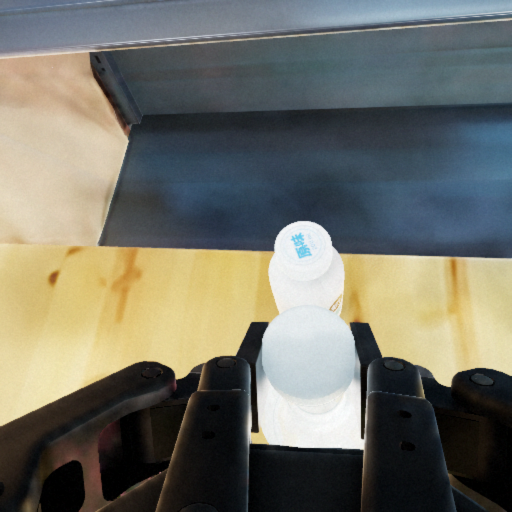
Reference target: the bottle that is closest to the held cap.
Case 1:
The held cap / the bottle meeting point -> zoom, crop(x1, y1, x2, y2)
crop(210, 300, 370, 460)
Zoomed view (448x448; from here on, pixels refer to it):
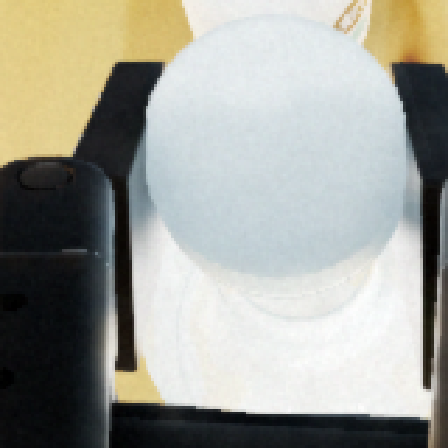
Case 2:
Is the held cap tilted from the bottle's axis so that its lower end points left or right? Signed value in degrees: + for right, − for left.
0
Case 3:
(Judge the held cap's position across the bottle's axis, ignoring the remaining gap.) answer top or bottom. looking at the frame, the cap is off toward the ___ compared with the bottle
top
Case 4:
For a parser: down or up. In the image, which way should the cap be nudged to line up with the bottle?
down
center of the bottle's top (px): (295, 238)
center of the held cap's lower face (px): (279, 168)
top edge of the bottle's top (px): (290, 153)
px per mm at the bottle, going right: 7.0
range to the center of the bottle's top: 18.1 cm
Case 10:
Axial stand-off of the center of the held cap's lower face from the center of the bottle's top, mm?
Hard to tell from nearly end-on: probably 24 to 43 mm. A look from the side would settle it.
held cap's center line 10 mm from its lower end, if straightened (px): (275, 149)
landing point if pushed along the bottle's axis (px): (288, 222)
